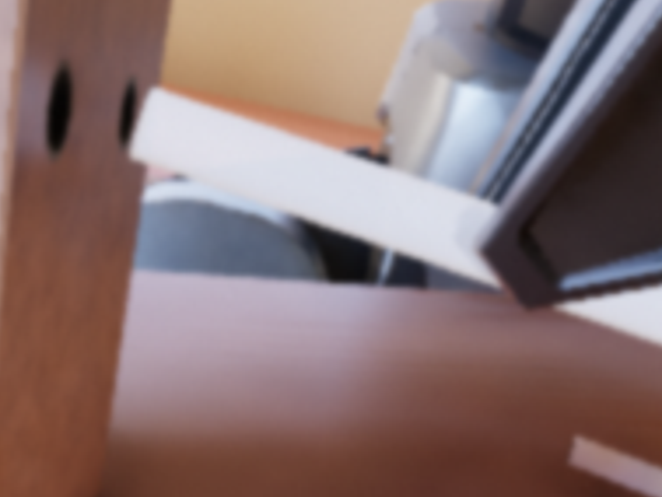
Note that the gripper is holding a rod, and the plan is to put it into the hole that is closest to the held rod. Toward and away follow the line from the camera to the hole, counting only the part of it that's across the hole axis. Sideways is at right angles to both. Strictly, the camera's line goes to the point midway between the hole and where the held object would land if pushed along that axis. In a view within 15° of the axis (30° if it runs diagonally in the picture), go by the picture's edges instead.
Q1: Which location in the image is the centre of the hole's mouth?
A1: (59, 111)
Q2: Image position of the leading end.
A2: (142, 123)
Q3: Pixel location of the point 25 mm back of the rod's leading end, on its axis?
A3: (451, 229)
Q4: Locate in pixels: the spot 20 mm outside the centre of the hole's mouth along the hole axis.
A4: (315, 139)
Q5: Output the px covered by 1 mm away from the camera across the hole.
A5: 3.4
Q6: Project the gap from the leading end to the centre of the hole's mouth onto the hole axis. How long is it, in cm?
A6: 0.68 cm
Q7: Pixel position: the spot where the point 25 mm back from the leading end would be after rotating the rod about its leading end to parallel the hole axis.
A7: (480, 160)
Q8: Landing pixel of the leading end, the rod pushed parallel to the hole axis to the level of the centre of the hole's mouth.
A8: (60, 113)
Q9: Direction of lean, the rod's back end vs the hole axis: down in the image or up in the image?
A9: Down
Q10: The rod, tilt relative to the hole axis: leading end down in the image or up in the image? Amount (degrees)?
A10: Up, 11°
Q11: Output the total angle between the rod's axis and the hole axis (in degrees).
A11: 12°
